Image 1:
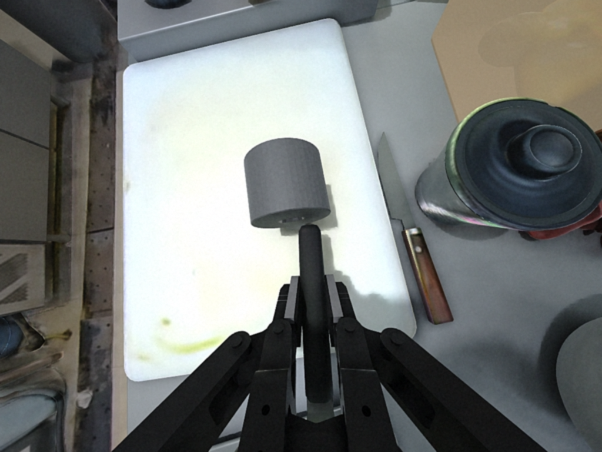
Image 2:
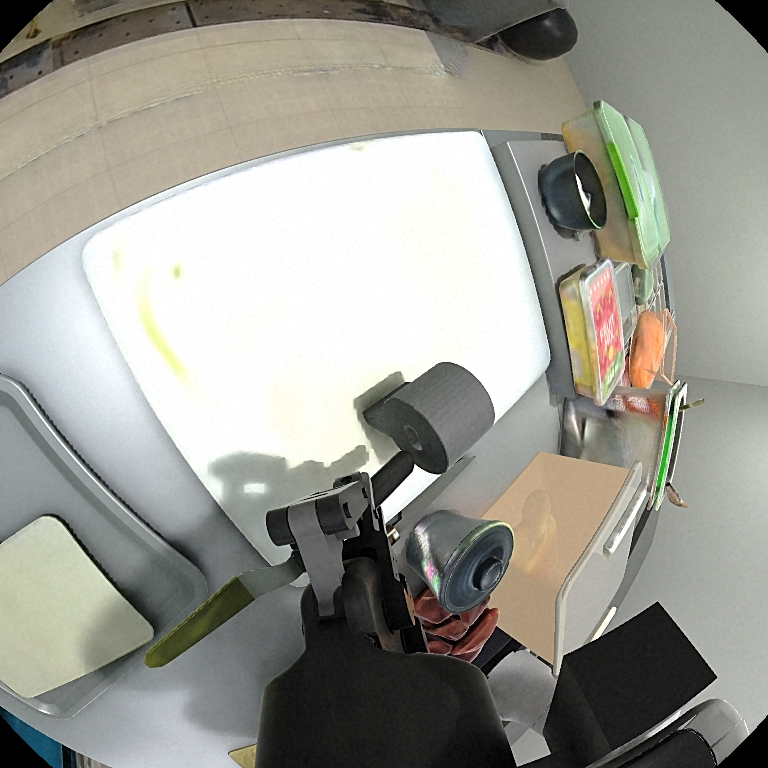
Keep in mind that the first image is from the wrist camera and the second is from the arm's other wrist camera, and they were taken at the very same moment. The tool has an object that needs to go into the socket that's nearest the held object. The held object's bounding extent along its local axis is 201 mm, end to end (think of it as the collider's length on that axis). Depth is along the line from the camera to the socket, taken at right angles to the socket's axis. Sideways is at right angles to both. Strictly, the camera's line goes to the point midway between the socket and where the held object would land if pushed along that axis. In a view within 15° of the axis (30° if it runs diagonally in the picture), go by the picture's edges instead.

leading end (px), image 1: [309, 225]
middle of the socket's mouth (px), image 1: [291, 220]
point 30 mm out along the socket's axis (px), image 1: [297, 259]
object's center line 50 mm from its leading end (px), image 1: [313, 295]
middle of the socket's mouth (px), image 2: [413, 438]
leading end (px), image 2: [409, 457]
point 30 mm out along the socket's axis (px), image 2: [378, 465]
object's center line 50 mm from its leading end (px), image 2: [361, 504]
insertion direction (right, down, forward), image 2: [0.74, -0.50, 0.44]
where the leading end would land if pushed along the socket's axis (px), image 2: [416, 451]
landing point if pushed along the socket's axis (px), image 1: [307, 218]

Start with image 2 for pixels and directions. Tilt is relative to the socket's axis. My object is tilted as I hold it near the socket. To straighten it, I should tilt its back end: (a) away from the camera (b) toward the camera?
a

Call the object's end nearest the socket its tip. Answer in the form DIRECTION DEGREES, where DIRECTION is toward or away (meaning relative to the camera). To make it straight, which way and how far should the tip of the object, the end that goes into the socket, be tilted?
toward 15.5

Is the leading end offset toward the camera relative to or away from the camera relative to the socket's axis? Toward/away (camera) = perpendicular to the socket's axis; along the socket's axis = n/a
away

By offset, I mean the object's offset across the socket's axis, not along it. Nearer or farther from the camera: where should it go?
nearer

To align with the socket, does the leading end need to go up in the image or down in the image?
up

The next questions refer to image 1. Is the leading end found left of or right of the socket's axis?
right

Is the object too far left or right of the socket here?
right
